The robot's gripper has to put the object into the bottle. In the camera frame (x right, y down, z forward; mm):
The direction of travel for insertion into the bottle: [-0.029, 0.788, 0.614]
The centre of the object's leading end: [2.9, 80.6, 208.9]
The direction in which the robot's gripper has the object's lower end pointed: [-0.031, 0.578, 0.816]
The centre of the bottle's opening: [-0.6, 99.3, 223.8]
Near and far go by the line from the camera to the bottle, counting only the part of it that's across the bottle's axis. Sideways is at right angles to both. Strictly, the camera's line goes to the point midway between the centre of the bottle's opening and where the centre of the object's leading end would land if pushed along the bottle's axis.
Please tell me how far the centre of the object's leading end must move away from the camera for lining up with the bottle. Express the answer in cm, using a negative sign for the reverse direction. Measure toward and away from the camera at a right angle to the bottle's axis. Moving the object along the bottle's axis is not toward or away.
0.01
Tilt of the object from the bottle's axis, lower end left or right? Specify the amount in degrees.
Left, 1 degree
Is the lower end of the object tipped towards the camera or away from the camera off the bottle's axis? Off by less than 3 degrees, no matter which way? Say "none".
Away
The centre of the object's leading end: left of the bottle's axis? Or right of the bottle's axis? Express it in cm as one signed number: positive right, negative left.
0.29
